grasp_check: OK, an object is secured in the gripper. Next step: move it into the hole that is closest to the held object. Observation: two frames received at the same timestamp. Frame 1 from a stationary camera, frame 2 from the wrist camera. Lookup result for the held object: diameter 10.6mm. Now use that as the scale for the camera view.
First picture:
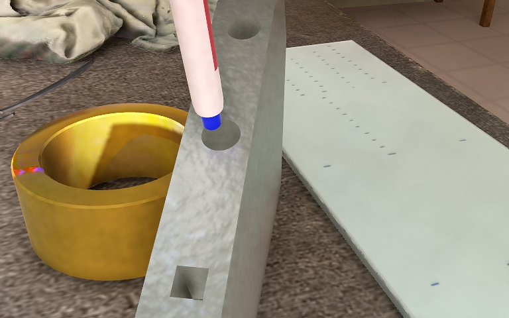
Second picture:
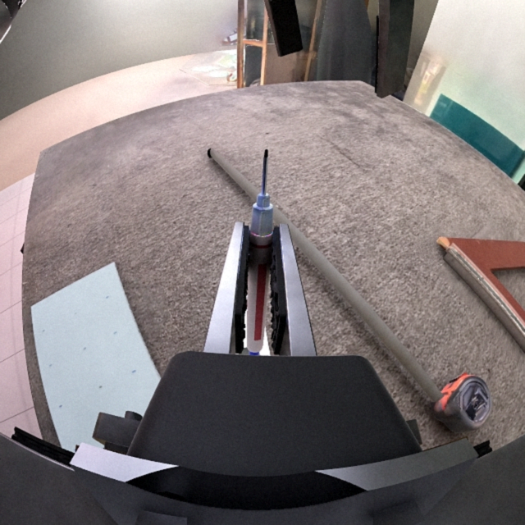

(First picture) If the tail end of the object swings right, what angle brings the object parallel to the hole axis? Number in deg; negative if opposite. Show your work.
Leading end at (212, 124)
30 mm back along its center line: (199, 57)
If it were straight, that would be at (198, 63)
The difference has a component of 2.8 px right
At about 3.22 px/mm, that's 2.8 / 3.22 = 0.9 mm
Its tail end leans asin(0.9 / 30) = 2° that way, so its leading end points left
Answer: -2

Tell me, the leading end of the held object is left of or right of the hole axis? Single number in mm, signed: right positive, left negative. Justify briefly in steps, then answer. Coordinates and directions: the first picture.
Leading end at (212, 124), hole at (220, 134)
Gap along the axis ≈ 2.8 mm
Pushed straight in, it lands at (213, 129)
Its miss has a component of 6.0 px left
Scale that way ≈ 2.81 px/mm
Offset = 6.0 / 2.81 = 2.1 mm
Answer: -2.1

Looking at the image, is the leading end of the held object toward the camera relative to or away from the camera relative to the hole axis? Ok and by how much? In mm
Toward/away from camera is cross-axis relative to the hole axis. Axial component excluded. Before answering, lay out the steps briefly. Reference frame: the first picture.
The first picture: leading end at (212, 124), hole at (220, 134)
The second picture: leading end at (254, 354), hole at (249, 354)
Let g be the gap along the axis, d the offset away from the first picture's camera, and s the offset to the right in the first picture
s ≈ -2.1 mm
In the first picture it looks 4.1 mm out along the axis: 0.63 g + 0.78 d + 0.01 s = 4.1
In the second picture it looks 0.4 mm out along the axis: 0.65 g - 0.69 d - 0.33 s = 0.4
Solving: g = 2.8 mm, d = 3.0 mm
Answer: 3.0 mm away

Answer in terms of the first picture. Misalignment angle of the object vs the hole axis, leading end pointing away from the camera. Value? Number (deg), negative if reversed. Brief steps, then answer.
If it were straight, the object would be seen about 40° from end-on
It's seen about 45° from end-on
Its tail end leans 45 - 40 = 5° away from the camera, so its leading end points toward the camera
Answer: -5
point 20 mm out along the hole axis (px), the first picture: (212, 96)
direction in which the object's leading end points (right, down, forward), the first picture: [0.08, 0.65, 0.76]
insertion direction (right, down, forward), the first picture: [0.09, 0.58, 0.81]
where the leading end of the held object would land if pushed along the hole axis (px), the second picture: (254, 356)

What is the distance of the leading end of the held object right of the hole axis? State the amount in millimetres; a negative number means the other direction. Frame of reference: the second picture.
3.3

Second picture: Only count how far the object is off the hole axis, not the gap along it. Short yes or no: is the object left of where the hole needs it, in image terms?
No
